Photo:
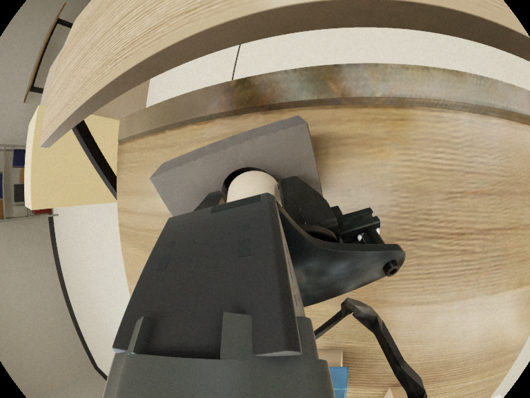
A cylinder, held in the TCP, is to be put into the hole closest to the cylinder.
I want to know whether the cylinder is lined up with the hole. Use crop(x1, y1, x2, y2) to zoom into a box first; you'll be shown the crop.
crop(220, 100, 330, 210)
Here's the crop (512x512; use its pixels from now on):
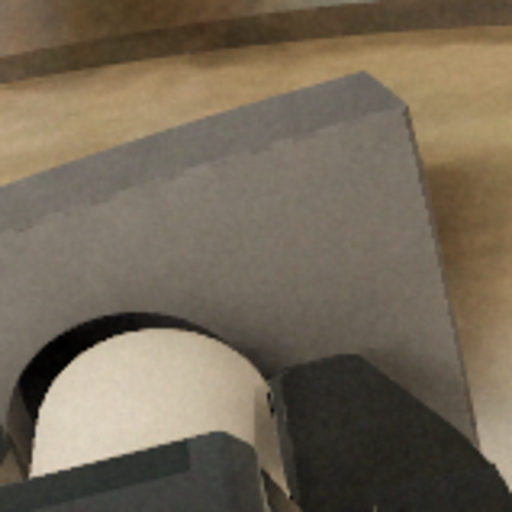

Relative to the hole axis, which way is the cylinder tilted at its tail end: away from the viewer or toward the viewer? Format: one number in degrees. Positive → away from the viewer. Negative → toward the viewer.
1

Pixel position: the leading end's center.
[158, 435]

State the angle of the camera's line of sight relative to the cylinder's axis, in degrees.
31

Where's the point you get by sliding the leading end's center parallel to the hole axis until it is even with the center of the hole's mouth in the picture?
[157, 428]
